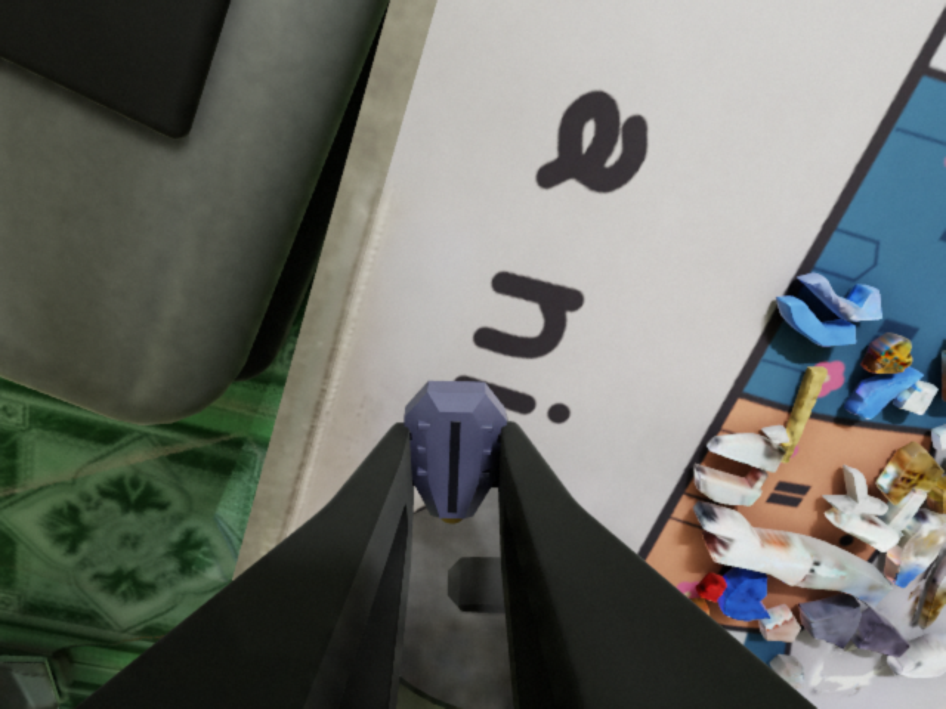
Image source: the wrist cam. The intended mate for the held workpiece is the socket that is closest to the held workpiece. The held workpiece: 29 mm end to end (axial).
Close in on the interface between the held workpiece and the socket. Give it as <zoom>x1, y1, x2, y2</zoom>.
<zoom>320, 280, 670, 630</zoom>
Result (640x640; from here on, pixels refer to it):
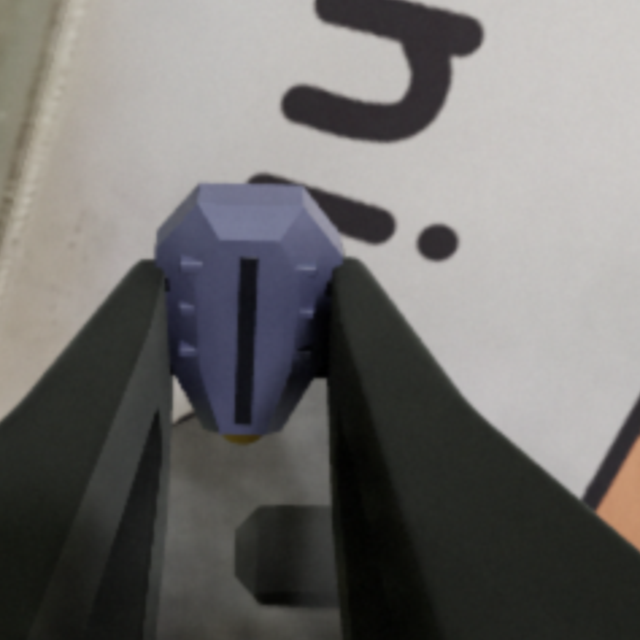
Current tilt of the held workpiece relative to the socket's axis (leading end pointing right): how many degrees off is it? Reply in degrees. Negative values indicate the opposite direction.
0
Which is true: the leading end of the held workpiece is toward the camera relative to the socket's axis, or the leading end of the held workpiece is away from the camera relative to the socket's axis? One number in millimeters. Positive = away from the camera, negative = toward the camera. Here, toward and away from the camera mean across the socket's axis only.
-0.9
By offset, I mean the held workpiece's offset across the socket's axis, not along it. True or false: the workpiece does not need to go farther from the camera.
False
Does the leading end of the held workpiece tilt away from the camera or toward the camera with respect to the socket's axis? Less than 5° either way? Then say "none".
none
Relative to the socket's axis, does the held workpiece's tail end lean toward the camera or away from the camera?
toward
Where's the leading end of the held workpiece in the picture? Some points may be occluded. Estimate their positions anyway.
(242, 429)
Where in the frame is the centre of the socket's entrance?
(333, 553)
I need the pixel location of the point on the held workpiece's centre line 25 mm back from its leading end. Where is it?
(249, 226)
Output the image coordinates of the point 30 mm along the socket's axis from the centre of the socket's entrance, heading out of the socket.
(352, 327)
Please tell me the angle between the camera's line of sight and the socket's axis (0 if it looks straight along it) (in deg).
46°
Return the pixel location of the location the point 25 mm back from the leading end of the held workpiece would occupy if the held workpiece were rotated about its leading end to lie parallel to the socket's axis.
(250, 220)
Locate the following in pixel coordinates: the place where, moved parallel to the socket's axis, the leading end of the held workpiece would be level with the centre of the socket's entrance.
(237, 552)
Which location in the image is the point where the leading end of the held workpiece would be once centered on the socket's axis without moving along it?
(344, 430)
